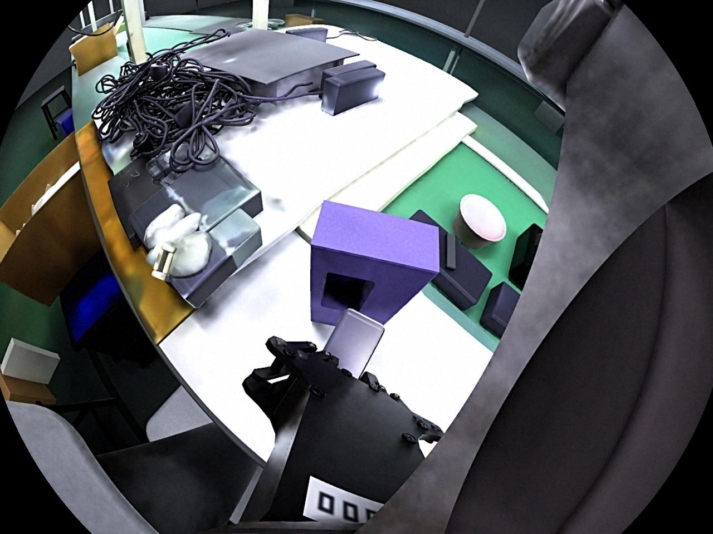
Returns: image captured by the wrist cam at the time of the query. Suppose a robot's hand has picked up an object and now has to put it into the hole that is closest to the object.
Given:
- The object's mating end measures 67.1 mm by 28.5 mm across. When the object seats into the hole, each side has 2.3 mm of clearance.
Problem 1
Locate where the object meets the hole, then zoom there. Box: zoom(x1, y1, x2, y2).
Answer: zoom(280, 230, 470, 420)
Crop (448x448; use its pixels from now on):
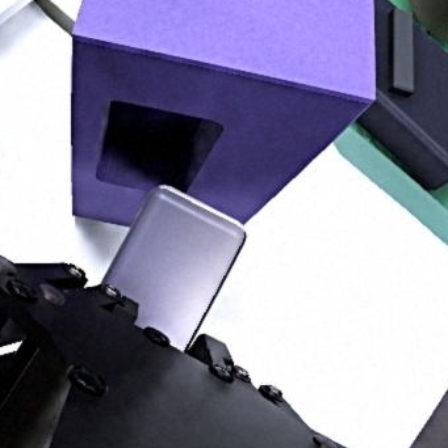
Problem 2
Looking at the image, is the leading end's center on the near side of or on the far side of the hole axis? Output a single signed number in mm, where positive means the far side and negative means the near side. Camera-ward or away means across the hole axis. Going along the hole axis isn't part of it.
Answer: 0.9
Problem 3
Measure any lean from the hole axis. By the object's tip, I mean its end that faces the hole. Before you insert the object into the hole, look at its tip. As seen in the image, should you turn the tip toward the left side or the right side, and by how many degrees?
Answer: The left side, 18.3 degrees
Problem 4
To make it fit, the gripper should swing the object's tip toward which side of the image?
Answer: Left
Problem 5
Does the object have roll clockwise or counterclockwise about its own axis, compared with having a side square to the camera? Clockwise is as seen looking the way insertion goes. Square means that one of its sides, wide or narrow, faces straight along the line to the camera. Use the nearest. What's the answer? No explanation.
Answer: clockwise
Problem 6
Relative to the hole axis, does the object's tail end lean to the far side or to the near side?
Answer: far side
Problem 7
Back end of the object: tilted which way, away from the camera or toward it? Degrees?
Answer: Away from the camera, 14.1°
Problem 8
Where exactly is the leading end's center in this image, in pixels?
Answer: (195, 206)
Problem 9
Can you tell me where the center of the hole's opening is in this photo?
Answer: (150, 157)
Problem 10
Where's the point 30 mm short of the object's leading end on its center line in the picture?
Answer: (150, 291)
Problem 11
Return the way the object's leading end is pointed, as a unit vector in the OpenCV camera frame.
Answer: [0.46, -0.86, 0.22]
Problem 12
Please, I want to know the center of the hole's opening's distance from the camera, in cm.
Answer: 19.3 cm
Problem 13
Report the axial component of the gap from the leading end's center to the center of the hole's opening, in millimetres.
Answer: 13.5 mm
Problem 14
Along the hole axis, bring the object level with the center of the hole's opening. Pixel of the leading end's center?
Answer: (201, 166)
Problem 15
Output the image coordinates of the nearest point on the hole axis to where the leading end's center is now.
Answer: (142, 197)
